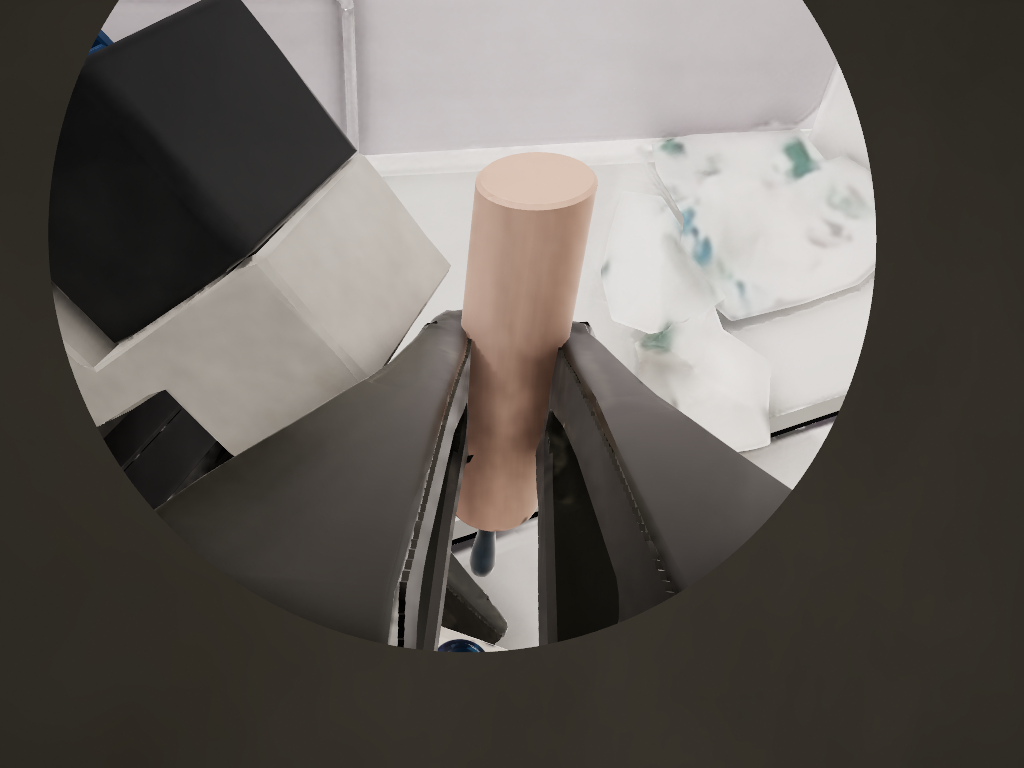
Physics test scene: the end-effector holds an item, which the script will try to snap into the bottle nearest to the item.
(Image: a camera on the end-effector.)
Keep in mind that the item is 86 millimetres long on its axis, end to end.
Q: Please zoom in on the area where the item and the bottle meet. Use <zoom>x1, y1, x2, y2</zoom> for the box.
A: <zoom>300, 418, 650, 768</zoom>
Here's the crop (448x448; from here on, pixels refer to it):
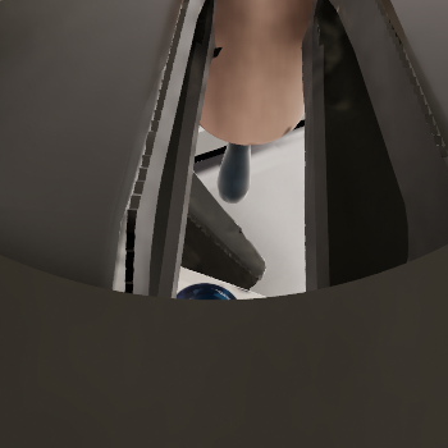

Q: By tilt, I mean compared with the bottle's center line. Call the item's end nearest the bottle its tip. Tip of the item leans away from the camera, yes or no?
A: Yes

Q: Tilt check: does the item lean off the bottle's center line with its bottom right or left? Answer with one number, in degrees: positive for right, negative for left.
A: 0

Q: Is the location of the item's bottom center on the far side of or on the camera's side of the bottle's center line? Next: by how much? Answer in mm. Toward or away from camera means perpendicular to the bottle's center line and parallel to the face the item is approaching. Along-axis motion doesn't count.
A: far side, 12.5 mm
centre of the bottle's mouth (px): (205, 315)
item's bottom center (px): (232, 193)
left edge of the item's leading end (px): (216, 191)
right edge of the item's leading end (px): (247, 195)
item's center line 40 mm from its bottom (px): (256, 20)
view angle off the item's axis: 30 degrees
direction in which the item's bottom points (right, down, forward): [-0.10, 0.67, 0.74]
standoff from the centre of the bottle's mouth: 12.3 mm
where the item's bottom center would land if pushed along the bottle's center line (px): (225, 241)
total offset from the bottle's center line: 12.6 mm
